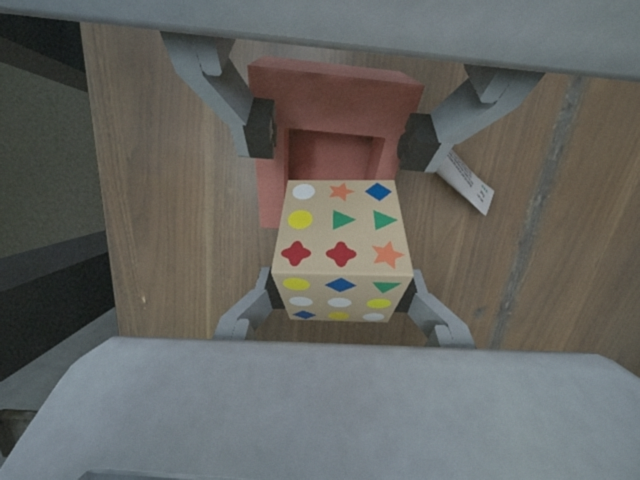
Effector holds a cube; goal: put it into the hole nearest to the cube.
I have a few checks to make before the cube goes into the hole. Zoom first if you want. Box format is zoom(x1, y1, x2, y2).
zoom(230, 60, 540, 370)
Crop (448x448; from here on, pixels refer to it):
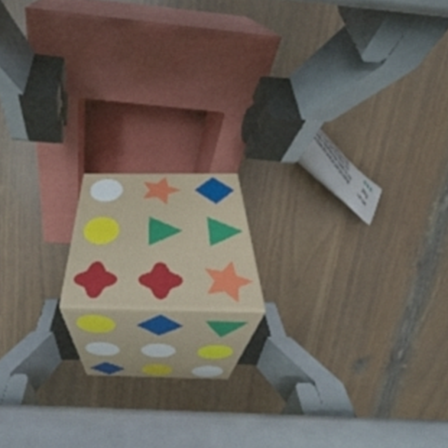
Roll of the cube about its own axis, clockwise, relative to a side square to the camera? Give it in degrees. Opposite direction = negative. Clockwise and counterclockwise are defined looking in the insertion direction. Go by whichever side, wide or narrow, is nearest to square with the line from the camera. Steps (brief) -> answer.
Across its leading end, its midline runs from [92, 224] to [224, 224]
Square to the camera, that would run from [92, 225] to [224, 223]
So it's rolled about 1° clockwise
So: +1
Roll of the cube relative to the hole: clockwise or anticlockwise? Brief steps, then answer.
Across its leading end, its midline runs from [92, 224] to [224, 224]
Matched to the hole, that would run from [92, 218] to [222, 230]
So it's rolled about 8° anticlockwise
So: Anticlockwise
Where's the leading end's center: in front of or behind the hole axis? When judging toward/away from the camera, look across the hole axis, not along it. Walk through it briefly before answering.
Leading end at [157, 224], hole at [143, 172]
Gap along the axis ≈ 20.2 mm
Pushed straight in, it lands at [155, 199]
Its miss has a component of 27.7 px away from the viewer
Scale that way ≈ 1.93 px/mm
Offset = 27.7 / 1.93 = 14.4 mm
So: Behind
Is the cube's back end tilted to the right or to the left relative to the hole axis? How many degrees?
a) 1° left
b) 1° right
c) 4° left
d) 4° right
c
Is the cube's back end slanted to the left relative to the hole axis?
Yes
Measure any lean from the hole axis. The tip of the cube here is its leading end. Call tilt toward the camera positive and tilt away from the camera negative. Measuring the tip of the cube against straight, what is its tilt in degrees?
+12°
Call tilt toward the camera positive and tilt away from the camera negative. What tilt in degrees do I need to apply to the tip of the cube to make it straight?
-12°
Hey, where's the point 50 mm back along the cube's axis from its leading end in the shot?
[158, 332]
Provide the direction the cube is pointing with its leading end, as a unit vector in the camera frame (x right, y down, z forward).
[0.05, -0.80, 0.59]
